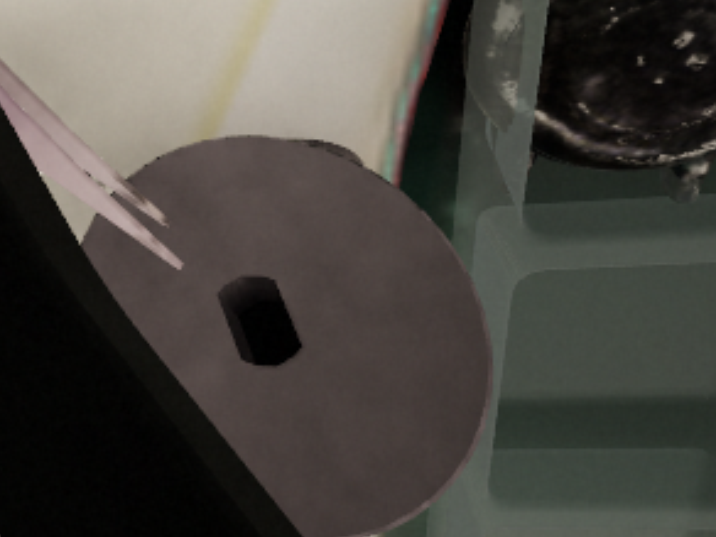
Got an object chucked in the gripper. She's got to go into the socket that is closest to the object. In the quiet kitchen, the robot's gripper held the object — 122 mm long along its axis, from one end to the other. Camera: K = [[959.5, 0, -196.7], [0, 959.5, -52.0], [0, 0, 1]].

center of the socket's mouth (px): [258, 320]
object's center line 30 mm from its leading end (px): [16, 118]
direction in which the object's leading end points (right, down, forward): [0.68, 0.54, 0.50]
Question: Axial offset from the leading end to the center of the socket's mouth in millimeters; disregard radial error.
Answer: Hard to tell from nearly end-on: roughly 9 to 23 mm. A look from the side would settle it.
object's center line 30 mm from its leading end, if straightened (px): [105, 170]
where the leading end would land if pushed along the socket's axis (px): [198, 271]
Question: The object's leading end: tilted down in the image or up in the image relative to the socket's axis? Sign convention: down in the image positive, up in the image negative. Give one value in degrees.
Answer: 13
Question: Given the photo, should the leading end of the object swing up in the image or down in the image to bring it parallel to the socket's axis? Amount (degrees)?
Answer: up, 13°
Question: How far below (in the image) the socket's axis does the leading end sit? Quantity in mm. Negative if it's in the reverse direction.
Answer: -6
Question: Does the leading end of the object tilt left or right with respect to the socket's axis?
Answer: right
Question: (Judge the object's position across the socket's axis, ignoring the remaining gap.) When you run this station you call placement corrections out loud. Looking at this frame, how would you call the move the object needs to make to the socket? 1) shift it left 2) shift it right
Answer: 2
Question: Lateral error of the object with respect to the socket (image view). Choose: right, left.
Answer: Left
